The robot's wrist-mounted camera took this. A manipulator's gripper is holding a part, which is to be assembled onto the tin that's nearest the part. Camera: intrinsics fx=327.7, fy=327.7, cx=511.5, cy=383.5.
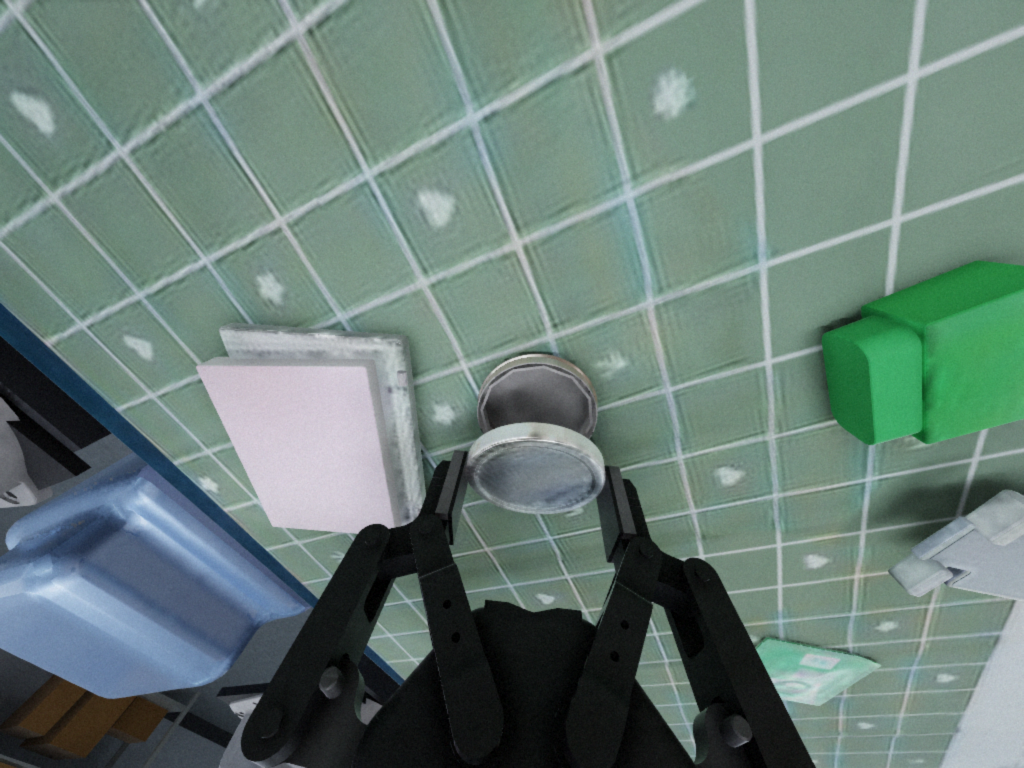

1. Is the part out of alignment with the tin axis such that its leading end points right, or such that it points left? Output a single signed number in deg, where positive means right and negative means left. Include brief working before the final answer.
Leading end at (534, 466)
10 mm back along its center line: (534, 484)
If it were straight, that would be at (534, 480)
The difference has a component of 0.1 px left
At about 2.12 px/mm, that's 0.1 / 2.12 = 0.0 mm
Its rear end leans asin(0.0 / 10) = 0° that way
So: 0

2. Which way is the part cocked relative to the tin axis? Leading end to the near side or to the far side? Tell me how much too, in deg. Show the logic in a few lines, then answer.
If it were straight, the part would be seen about 42° from end-on
It's seen about 57° from end-on
Its rear end leans 57 - 42 = 15° to the far side, so its leading end points to the near side
So: near side, 15°

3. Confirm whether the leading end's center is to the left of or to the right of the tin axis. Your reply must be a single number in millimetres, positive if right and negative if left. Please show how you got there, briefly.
Leading end at (534, 466), tin at (536, 417)
Gap along the axis ≈ 21.1 mm
Pushed straight on, it lands at (535, 440)
Its miss has a component of 0.0 px left
Scale that way ≈ 1.85 px/mm
Offset = 0.0 / 1.85 = 0.0 mm
So: 0.0

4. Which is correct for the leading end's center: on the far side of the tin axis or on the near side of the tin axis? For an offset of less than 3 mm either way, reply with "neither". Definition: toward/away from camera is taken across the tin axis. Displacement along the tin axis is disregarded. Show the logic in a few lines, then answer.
Leading end at (534, 466), tin at (536, 417)
Gap along the axis ≈ 21.1 mm
Pushed straight on, it lands at (535, 440)
Its miss has a component of 22.8 px to the far side
Scale that way ≈ 1.51 px/mm
Offset = 22.8 / 1.51 = 15.1 mm
So: far side

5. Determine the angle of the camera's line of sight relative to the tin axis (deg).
34°

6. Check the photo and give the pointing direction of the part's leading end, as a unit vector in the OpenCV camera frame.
[0.08, -0.68, 0.73]

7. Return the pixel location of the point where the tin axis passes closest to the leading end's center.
(535, 441)

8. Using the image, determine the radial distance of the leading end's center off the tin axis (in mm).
15.1 mm
